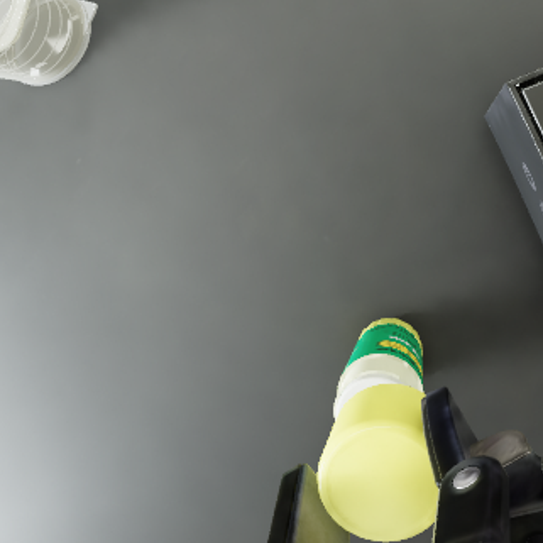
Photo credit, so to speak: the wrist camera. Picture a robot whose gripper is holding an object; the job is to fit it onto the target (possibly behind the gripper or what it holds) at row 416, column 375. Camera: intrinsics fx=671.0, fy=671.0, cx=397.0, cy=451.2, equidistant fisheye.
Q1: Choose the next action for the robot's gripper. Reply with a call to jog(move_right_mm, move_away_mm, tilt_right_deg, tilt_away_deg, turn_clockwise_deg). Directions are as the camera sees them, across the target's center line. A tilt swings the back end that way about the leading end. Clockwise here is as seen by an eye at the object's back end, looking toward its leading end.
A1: jog(-5.2, 3.2, 1, -3, 0)

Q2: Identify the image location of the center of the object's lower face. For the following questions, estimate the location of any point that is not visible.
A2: x=391, y=438

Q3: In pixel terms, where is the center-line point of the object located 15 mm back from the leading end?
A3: x=387, y=461

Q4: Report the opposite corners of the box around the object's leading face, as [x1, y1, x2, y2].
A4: [333, 383, 449, 491]

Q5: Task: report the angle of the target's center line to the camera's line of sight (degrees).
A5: 17

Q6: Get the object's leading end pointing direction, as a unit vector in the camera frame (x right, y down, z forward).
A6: [0.05, -0.38, 0.92]

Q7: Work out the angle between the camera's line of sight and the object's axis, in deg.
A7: 21

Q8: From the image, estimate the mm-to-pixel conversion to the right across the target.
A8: 3.3

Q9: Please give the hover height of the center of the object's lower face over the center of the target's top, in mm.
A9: 28.3

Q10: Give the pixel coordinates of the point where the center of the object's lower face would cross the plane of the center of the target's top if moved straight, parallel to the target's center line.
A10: x=394, y=409

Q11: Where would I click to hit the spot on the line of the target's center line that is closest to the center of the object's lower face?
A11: x=369, y=447

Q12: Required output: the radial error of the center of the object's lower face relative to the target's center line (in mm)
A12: 6.1
